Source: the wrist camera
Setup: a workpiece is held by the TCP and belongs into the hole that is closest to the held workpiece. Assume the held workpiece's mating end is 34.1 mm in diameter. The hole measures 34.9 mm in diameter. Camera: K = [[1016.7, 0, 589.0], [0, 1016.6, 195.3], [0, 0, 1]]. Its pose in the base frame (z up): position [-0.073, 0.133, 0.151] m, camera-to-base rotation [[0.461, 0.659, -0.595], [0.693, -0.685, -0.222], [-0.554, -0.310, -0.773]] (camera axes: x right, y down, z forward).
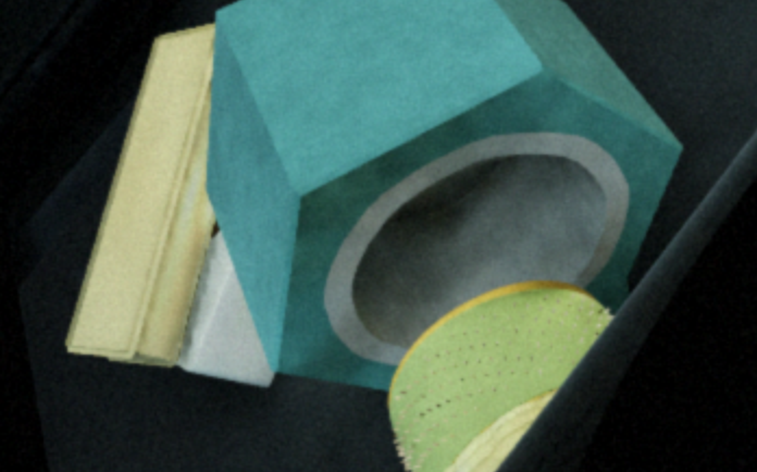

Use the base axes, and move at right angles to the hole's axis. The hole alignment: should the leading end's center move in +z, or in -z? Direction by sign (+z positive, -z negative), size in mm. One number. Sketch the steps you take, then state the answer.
Move right ≈ 4.6 mm, along [0.00, 0.90, -0.43]
Move away from the camera ≈ 11.3 mm, along [0.00, -0.43, -0.90]
z: 4.6 × -0.43 + 11.3 × -0.9 = -12.1 mm
So: -12.1
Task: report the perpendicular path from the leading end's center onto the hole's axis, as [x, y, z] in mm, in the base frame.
[0.0, -0.8, -12.2]
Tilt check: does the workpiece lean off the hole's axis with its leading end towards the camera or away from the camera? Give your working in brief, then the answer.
Leading end at (500, 366)
10 mm back along its center line: (539, 439)
If it were straight, that would be at (541, 442)
The difference has a component of 3.8 px towards the camera
At about 4.57 px/mm, that's 3.8 / 4.57 = 0.8 mm
Its tail end leans asin(0.8 / 10) = 5° that way, so its leading end points away from the camera
So: Away
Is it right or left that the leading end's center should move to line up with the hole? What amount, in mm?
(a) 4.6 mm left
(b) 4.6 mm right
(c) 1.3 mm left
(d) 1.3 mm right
b
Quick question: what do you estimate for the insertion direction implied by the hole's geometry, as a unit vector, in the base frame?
[-1.00, 0.00, 0.00]
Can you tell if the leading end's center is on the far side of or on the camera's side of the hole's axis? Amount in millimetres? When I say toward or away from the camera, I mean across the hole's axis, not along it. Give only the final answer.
Camera's side, 11.3 mm
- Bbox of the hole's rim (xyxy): [352, 154, 606, 349]
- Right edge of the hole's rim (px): (604, 191)
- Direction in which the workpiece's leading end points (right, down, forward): [-0.44, -0.61, 0.66]
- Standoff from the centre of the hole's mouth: 21.7 mm
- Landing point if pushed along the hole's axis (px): (425, 226)
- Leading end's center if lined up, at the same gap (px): (561, 389)
